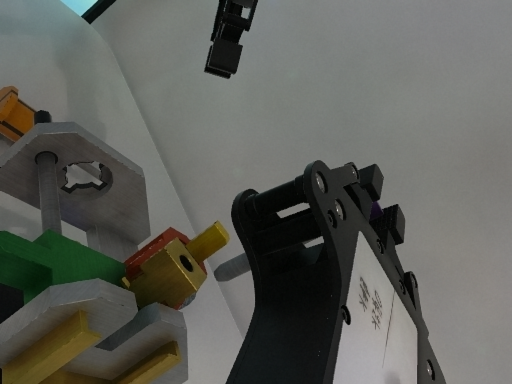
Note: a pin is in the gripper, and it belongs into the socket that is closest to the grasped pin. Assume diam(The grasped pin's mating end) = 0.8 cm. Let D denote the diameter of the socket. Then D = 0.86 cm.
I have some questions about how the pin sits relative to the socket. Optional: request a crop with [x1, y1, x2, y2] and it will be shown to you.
[140, 220, 250, 330]
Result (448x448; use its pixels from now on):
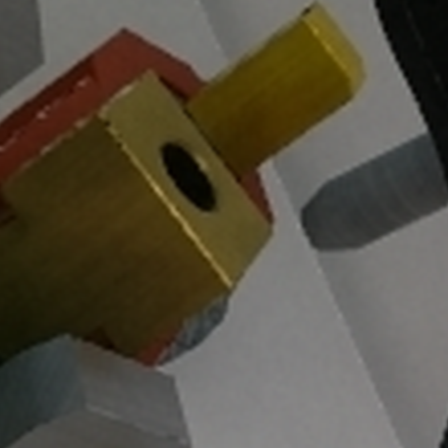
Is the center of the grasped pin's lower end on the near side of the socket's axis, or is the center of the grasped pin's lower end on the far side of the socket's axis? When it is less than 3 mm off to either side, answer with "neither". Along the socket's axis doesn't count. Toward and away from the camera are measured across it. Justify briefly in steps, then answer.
Leading end at (311, 230), socket at (190, 175)
Gap along the axis ≈ 10.3 mm
Pushed straight in, it lands at (237, 282)
Its miss has a component of 22.2 px to the near side
Scale that way ≈ 3.75 px/mm
Offset = 22.2 / 3.75 = 5.9 mm
Final answer: Near side
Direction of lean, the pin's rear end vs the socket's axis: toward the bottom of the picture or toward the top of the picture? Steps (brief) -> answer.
Leading end at (311, 230)
10 mm back along its center line: (390, 191)
If it were straight, that would be at (383, 179)
The difference has a component of 14.2 px toward the bottom of the picture
At about 9.46 px/mm, that's 14.2 / 9.46 = 1.5 mm
Its rear end leans asin(1.5 / 10) = 9° that way, so its leading end points toward the top of the picture
Final answer: Down
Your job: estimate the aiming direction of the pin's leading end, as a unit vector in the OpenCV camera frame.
[-0.86, 0.45, 0.23]
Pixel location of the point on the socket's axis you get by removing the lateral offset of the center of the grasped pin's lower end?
(261, 124)
